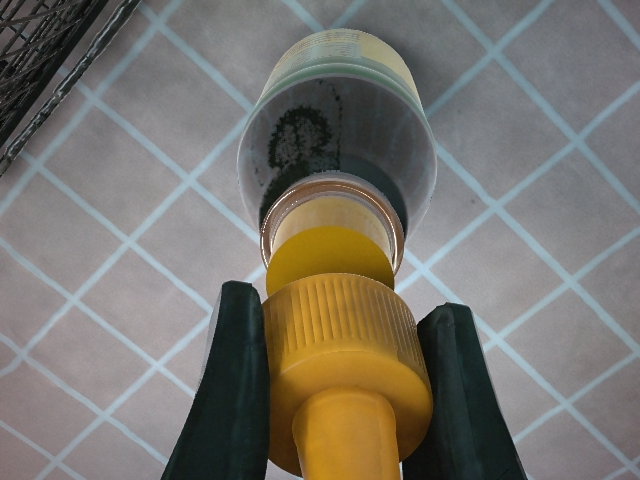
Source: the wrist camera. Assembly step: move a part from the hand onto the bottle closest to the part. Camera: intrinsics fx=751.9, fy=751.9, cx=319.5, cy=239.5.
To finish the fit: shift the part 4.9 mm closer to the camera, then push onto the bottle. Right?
Not yet. Swing the part's tail end 7° left and 7° closer to the camera, pivoting on its leading end. Then make that move, and guide it straight on.
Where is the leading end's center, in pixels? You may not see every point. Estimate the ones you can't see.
x=330, y=343
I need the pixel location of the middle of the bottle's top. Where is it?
x=329, y=285
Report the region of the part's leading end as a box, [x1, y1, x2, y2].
[243, 271, 416, 407]
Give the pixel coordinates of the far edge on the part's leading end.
x=325, y=407
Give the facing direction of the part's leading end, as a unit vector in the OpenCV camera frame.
[-0.08, -0.52, 0.85]
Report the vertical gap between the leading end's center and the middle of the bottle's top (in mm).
13.4
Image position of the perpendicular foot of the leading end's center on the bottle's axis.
x=327, y=319
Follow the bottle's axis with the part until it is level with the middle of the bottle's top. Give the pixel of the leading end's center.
x=332, y=307
